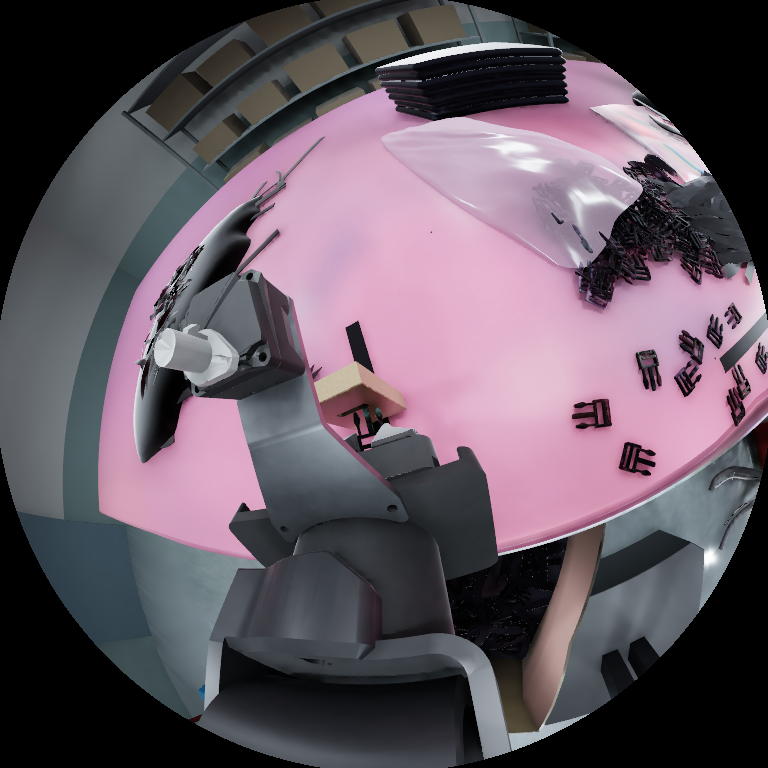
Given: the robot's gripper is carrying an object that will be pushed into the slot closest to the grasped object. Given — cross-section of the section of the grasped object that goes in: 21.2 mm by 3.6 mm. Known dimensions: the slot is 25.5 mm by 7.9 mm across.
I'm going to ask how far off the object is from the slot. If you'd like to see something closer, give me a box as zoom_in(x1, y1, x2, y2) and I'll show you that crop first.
zoom_in(310, 350, 410, 450)
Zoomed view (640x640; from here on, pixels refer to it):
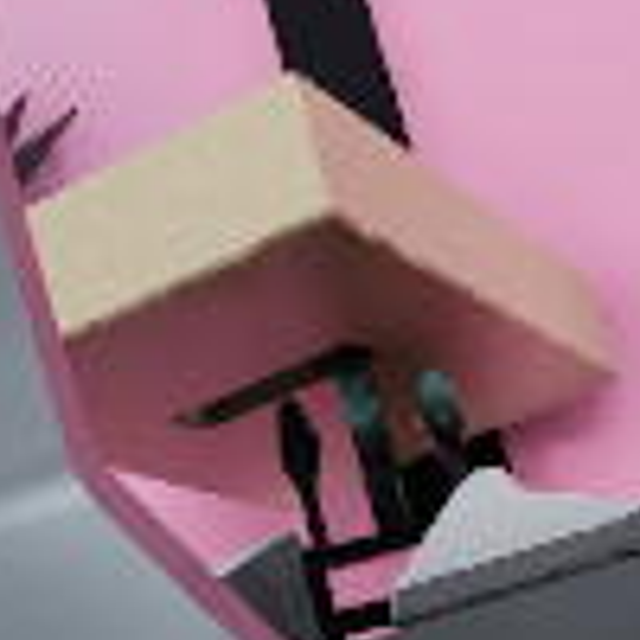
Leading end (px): (351, 364)
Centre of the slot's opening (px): (272, 388)
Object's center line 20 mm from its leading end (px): (395, 529)
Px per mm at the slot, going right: 8.6
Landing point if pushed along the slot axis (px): (350, 359)

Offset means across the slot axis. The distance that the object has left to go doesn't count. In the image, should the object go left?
Yes

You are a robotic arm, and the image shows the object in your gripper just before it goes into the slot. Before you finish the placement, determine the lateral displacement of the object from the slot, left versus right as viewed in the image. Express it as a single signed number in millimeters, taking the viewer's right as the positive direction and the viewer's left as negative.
+9.5 mm

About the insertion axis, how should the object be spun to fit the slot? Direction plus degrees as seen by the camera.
CCW 24°

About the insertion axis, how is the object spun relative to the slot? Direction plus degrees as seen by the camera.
CW 24°
